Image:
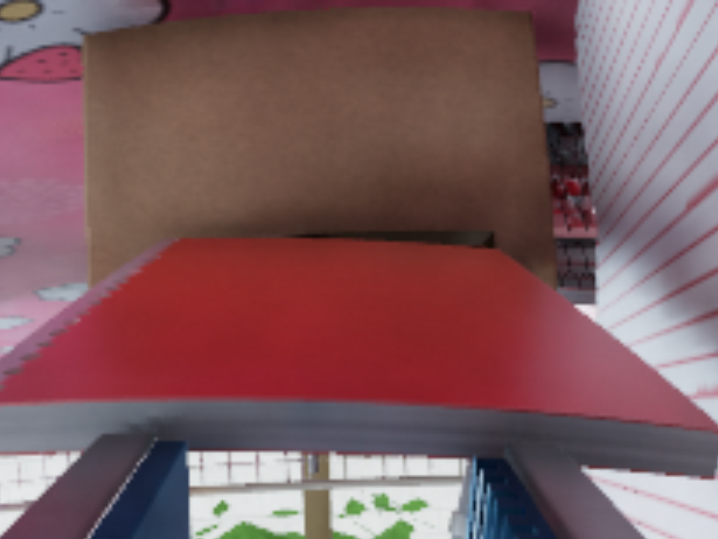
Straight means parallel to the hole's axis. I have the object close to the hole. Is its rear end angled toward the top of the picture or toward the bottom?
Bottom
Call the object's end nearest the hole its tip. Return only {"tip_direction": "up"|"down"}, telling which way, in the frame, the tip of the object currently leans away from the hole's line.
{"tip_direction": "up"}
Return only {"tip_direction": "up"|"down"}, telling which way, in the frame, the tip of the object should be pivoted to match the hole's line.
{"tip_direction": "down"}
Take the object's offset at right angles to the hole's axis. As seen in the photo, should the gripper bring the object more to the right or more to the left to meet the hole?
It should bring it more to the left.
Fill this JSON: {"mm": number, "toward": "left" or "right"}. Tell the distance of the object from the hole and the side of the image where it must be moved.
{"mm": 1.6, "toward": "left"}
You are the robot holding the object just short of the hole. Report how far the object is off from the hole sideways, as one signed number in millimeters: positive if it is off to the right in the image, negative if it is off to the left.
+1.6 mm
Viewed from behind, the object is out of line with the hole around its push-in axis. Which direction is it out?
Clockwise
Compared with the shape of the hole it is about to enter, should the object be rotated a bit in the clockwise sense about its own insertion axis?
No
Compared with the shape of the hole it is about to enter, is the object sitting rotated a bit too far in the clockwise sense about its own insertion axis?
Yes
